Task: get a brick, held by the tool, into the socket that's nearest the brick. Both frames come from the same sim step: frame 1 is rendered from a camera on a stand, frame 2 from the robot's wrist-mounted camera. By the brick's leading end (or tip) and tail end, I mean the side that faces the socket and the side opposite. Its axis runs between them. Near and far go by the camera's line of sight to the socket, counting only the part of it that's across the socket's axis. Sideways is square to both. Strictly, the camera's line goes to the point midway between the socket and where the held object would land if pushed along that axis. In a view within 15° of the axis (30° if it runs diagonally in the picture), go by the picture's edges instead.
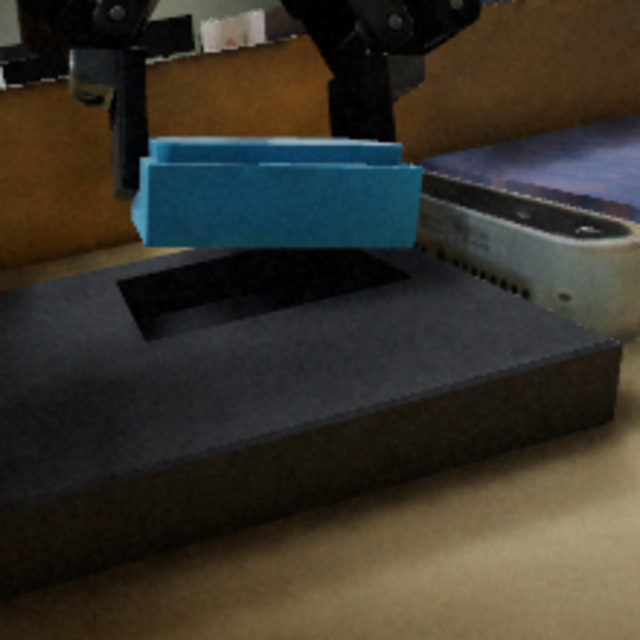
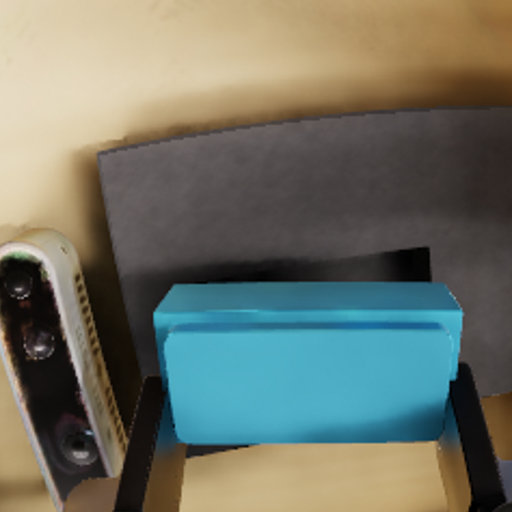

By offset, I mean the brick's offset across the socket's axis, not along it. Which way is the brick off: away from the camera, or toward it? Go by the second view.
toward
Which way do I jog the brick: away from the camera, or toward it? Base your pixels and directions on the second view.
away
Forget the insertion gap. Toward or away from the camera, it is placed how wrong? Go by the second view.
Too much toward the camera
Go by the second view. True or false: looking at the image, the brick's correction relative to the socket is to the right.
True
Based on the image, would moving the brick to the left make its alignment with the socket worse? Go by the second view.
Yes
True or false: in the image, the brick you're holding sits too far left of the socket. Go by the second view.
True
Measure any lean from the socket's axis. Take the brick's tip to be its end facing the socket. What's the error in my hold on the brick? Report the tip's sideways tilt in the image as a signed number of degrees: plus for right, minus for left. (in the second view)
12°
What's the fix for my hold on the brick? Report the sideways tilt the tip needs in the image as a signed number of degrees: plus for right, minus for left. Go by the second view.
-12°
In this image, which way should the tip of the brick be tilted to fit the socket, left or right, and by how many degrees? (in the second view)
Left, 12 degrees
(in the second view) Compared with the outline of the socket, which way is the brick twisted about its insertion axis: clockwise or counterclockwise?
It's twisted clockwise.
